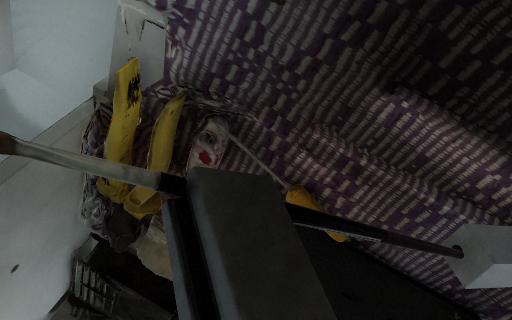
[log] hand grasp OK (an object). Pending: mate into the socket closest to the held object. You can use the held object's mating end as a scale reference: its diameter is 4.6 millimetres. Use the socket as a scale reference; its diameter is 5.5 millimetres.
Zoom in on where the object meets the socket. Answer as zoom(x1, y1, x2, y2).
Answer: zoom(380, 190, 500, 310)
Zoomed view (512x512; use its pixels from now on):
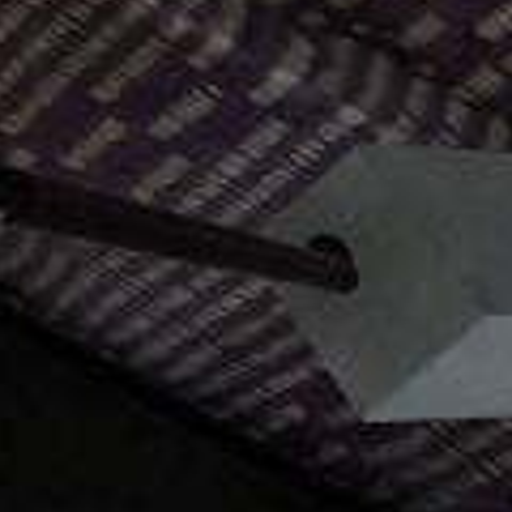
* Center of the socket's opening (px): (327, 263)
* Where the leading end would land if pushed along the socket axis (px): (379, 279)

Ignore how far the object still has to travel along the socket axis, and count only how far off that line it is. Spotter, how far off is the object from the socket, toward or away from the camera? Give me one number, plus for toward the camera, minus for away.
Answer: +5.8 mm

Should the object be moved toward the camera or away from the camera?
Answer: away from the camera
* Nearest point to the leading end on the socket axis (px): (297, 262)

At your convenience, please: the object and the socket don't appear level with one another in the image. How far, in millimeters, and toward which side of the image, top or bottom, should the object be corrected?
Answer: Toward the top, 1.5 mm

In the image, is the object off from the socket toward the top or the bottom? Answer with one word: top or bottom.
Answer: bottom
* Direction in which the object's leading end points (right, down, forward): [0.81, 0.26, 0.52]
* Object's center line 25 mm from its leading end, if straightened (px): (161, 276)
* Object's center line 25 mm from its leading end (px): (200, 242)

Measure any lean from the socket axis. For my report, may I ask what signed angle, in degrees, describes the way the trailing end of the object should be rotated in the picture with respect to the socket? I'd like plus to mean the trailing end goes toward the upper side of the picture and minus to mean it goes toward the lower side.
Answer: -7°
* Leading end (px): (349, 278)

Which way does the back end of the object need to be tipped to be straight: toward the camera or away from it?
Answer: The back end needs to be tipped away from the camera.

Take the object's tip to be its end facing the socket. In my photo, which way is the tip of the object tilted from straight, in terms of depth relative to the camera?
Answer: Away from the camera
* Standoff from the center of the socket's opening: 4.4 mm
